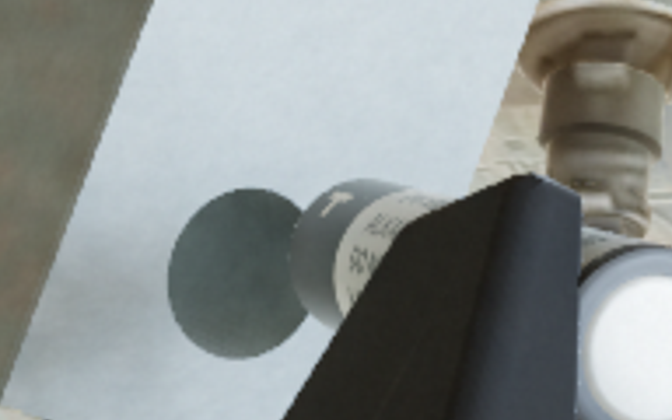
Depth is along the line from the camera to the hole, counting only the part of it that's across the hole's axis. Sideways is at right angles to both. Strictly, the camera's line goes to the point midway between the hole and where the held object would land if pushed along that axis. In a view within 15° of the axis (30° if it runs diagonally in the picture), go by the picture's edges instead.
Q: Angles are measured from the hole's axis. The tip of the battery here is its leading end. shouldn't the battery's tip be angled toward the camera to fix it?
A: yes
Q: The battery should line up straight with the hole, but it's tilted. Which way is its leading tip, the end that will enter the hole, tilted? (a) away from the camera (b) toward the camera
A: a
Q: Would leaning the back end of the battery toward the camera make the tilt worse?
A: Yes
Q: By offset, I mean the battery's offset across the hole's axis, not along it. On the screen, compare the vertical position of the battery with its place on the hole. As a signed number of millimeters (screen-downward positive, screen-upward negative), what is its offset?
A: -3.9 mm
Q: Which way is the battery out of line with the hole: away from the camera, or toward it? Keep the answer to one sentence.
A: It is out of line toward the camera.
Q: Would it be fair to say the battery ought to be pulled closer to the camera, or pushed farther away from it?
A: pushed
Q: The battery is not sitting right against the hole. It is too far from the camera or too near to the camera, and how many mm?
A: Too near to the camera, by 2.3 mm.
